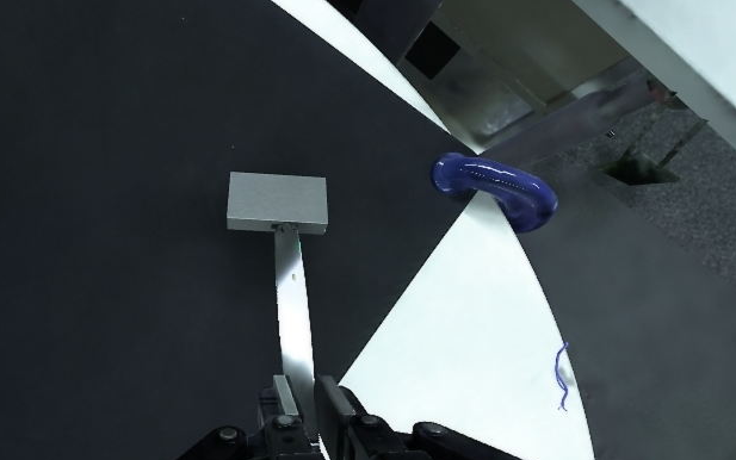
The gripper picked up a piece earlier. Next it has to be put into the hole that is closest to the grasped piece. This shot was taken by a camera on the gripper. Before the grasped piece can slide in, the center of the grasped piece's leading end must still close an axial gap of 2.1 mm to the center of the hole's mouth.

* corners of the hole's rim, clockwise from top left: (271, 223), (298, 225), (297, 230), (270, 228)

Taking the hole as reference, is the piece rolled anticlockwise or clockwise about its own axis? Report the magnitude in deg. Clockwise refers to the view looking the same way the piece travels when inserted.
anticlockwise, 12°

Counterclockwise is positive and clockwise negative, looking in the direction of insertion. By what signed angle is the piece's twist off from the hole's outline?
+12°

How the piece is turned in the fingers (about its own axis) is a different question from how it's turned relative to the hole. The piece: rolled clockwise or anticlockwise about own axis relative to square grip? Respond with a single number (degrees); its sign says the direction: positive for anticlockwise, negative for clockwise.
12

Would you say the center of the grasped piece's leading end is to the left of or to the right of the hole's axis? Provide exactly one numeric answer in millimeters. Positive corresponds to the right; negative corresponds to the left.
1

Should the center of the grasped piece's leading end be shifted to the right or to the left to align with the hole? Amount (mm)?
left, 1 mm
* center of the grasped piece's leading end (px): (285, 225)
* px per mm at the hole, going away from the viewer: 1.1
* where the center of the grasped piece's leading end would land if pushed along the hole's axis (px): (285, 222)
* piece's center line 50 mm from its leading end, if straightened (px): (285, 308)

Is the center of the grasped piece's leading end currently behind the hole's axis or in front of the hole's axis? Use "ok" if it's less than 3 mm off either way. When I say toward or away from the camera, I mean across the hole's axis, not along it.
in front

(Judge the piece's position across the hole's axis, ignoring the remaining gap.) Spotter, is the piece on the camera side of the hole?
Yes
